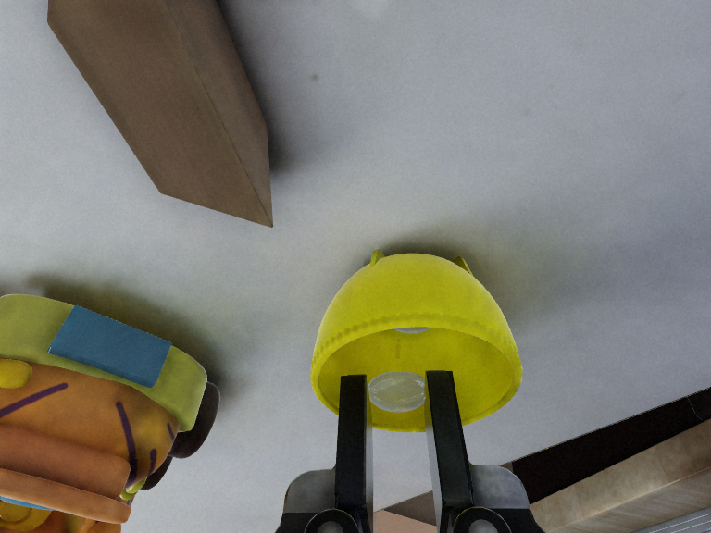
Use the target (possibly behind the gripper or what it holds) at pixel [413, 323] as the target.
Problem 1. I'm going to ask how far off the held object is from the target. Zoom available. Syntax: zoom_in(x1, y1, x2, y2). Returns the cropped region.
zoom_in(290, 260, 470, 440)
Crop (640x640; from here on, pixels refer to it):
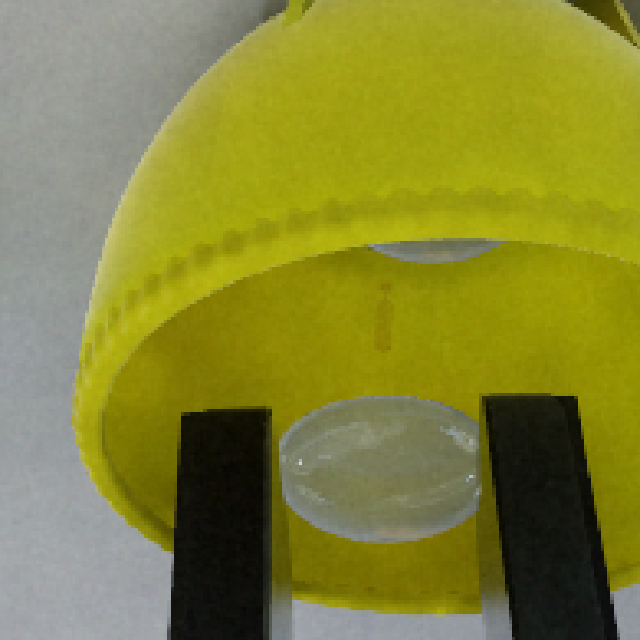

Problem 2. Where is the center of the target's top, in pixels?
(437, 227)

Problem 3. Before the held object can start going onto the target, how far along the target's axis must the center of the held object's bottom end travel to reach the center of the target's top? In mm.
19 mm

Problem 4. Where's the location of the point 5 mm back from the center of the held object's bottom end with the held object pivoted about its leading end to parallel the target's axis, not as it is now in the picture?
(387, 492)

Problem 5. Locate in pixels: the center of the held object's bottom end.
(385, 438)

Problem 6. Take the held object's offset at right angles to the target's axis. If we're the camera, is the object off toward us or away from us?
away from us

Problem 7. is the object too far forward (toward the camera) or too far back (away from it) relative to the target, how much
too far back, 4 mm

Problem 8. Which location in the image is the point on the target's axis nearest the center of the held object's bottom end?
(451, 410)

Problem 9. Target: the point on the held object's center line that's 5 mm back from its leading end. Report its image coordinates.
(387, 495)

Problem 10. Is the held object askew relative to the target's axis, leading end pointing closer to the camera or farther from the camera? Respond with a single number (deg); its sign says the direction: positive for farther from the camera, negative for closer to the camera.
-6

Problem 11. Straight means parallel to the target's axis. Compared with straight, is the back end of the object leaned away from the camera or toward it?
Away from the camera

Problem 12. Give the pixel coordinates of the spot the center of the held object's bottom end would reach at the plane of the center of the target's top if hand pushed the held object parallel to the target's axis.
(377, 256)

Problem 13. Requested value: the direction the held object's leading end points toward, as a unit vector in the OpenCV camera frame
[0.02, -0.78, 0.63]

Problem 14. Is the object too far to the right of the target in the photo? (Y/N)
N
